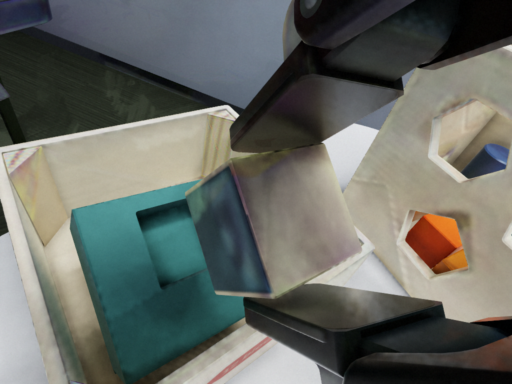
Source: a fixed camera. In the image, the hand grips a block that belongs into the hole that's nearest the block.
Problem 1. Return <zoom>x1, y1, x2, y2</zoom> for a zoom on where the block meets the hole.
<zoom>60, 110, 320, 370</zoom>
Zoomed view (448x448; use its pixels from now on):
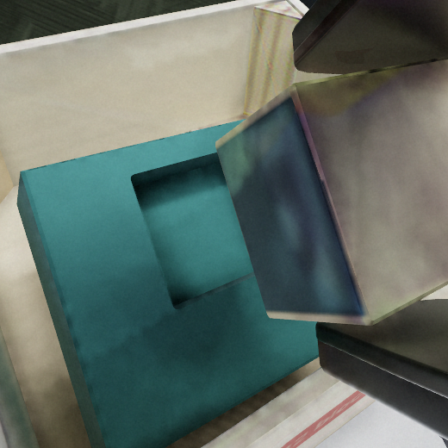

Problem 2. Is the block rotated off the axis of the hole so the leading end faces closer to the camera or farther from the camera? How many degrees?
Farther, 1°

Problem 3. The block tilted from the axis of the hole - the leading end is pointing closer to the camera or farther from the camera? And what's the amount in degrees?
Farther, 1°

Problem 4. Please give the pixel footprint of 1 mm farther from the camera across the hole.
4.0

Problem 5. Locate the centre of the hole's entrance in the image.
[216, 219]

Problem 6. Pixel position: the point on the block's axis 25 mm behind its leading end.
[407, 175]

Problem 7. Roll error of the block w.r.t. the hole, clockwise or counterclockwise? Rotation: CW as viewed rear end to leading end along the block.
Clockwise

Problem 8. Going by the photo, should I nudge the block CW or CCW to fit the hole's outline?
Nudge it 2° CCW.

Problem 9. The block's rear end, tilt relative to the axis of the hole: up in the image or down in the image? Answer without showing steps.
Down

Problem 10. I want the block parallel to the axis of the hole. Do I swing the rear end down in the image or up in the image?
Up

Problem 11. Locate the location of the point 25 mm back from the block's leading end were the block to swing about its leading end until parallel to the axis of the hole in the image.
[406, 166]

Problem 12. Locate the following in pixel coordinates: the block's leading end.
[315, 203]

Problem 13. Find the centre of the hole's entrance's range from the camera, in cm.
13.1 cm

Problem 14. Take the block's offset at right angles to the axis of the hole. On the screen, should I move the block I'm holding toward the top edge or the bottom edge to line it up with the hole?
top

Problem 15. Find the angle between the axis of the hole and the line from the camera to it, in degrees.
21°

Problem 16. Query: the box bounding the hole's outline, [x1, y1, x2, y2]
[129, 142, 294, 311]

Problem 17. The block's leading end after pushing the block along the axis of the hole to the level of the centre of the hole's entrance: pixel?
[225, 240]

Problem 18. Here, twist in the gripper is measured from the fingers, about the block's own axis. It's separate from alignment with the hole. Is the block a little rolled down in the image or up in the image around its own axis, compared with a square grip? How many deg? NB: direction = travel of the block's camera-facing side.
Down, 13°

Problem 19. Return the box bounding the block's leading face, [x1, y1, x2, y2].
[212, 109, 404, 320]

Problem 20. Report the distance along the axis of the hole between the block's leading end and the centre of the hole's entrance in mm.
45.5 mm
